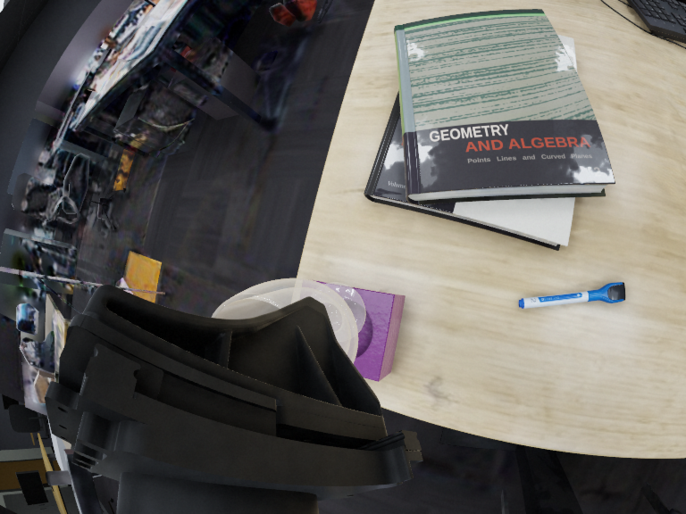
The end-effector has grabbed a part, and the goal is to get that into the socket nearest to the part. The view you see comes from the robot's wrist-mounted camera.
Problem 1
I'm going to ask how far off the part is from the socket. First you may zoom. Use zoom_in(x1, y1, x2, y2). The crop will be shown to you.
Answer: zoom_in(250, 220, 430, 400)
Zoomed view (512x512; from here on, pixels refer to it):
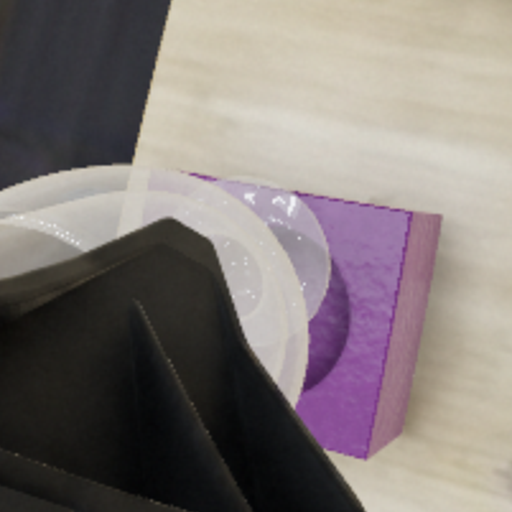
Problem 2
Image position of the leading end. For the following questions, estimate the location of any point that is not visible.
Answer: [246, 261]
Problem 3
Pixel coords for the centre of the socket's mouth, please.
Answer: [266, 312]
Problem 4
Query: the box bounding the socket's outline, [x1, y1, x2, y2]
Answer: [190, 225, 350, 399]
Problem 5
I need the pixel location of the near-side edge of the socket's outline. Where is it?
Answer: [349, 303]
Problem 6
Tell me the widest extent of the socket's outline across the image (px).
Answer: 175
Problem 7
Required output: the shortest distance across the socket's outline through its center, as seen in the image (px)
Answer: 159
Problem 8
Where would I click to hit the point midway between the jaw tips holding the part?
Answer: [164, 246]
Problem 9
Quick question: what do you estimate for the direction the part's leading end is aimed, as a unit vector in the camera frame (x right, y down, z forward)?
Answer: [0.30, -0.05, 0.95]
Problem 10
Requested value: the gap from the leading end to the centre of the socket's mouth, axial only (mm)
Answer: 8.7
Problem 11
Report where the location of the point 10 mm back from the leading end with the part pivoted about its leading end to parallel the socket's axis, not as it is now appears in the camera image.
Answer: [232, 261]
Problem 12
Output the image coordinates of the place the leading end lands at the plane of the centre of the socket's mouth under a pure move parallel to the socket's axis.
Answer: [257, 260]
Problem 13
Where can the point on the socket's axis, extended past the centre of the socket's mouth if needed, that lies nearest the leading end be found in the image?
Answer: [255, 314]
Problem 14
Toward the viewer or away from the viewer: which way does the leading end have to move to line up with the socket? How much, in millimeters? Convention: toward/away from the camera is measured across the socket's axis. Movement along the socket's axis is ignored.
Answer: 1.2 mm toward
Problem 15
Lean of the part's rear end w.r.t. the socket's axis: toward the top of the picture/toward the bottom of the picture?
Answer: down
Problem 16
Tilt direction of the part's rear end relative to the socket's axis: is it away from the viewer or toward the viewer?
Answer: toward
